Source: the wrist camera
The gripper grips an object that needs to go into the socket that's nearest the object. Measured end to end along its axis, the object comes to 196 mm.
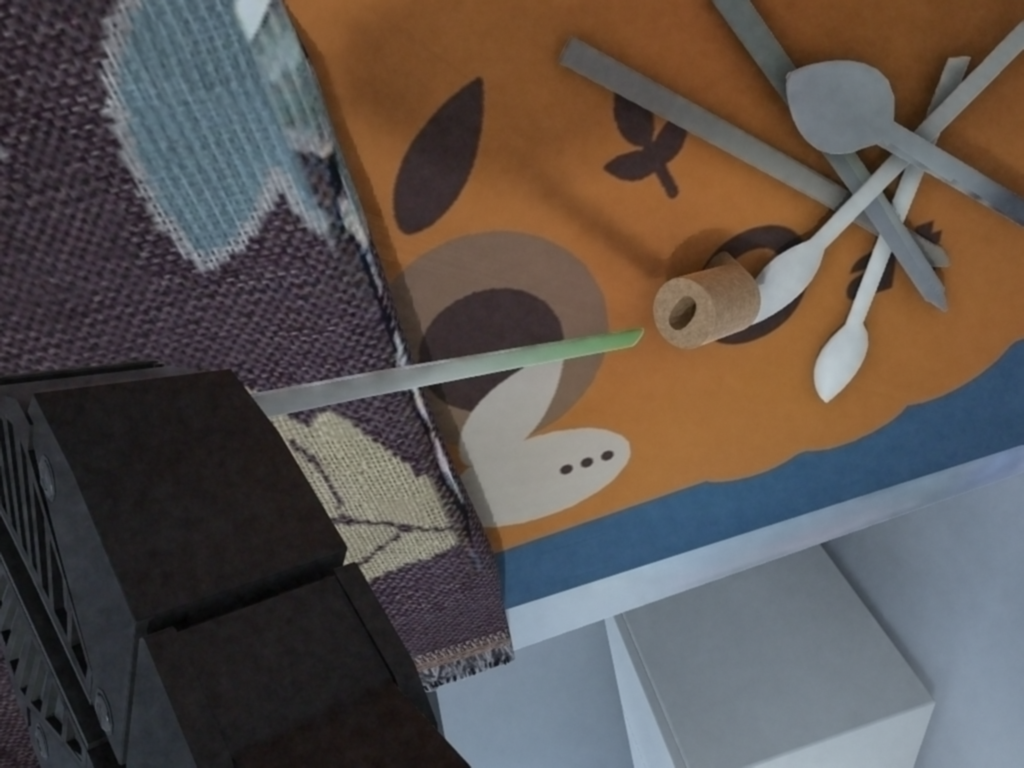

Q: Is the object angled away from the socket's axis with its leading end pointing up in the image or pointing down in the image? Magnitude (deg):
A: Down, 4 degrees
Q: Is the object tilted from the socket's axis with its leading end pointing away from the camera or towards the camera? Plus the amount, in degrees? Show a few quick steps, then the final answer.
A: If it were straight, the object would be seen about 40° from end-on
It's seen about 33° from end-on
Its rear end leans 40 - 33 = 7° towards the camera, so its leading end points away from the camera
Final answer: Away, 7 degrees
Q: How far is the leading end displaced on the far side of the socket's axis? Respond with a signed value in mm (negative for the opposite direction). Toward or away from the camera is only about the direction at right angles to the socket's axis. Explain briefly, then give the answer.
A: Leading end at (637, 337), socket at (682, 313)
Gap along the axis ≈ 17.5 mm
Pushed straight in, it lands at (666, 327)
Its miss has a component of 19.7 px away from the camera
Scale that way ≈ 2.28 px/mm
Offset = 19.7 / 2.28 = 8.6 mm
Final answer: 8.6
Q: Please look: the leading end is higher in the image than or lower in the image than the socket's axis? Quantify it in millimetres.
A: Lower, 3.1 mm
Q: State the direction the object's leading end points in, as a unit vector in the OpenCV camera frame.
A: [0.67, -0.15, 0.73]
